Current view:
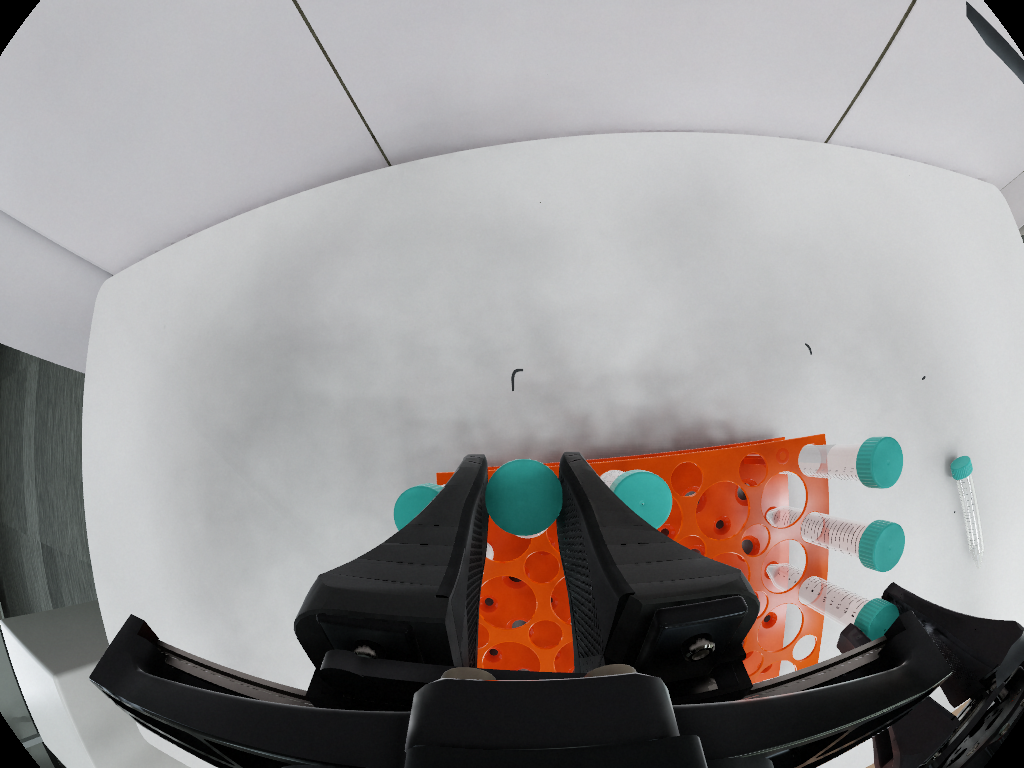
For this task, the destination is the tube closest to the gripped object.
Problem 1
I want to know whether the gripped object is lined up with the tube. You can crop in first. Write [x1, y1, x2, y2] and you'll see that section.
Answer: [410, 380, 600, 570]
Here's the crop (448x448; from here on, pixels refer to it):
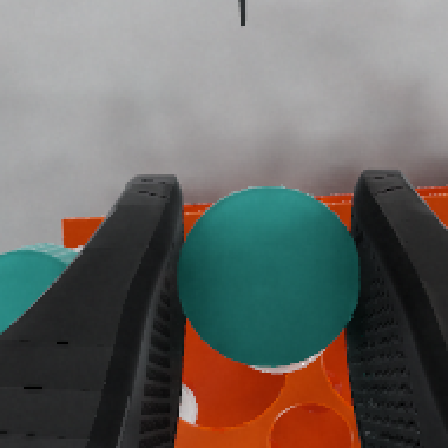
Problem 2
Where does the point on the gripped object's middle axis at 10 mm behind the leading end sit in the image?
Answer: [269, 277]
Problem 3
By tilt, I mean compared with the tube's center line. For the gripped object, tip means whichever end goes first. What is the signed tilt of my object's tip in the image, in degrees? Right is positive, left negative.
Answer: -6°
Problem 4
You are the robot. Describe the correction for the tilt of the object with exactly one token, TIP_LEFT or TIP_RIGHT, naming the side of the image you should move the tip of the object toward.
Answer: TIP_RIGHT
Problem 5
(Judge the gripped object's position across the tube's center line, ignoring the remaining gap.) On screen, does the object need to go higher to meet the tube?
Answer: No
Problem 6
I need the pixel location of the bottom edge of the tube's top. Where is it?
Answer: [276, 373]
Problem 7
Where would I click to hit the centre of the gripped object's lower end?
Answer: [267, 272]
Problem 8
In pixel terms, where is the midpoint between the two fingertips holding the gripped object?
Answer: [266, 229]
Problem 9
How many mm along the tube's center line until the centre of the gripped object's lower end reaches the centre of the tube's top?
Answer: Hard to tell when looking along the axis: probably 8 to 23 mm. A side view would settle it.
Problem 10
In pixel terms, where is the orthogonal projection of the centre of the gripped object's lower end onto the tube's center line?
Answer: [266, 334]
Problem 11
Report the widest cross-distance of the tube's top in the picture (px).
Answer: 121 px
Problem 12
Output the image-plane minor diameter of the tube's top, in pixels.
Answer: 116 px
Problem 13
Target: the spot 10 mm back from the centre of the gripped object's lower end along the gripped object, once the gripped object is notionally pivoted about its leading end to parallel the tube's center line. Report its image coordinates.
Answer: [260, 281]
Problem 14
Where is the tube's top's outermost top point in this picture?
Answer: [276, 255]
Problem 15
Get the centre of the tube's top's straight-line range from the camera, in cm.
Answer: 13.9 cm
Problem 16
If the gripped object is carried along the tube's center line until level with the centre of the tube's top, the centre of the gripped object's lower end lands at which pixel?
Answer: [276, 260]
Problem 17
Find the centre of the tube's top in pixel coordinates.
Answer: [276, 315]
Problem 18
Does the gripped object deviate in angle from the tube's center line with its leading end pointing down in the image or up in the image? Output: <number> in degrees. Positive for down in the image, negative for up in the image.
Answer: 3
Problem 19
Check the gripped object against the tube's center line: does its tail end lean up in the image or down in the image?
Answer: up
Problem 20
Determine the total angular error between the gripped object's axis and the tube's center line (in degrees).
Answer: 7°
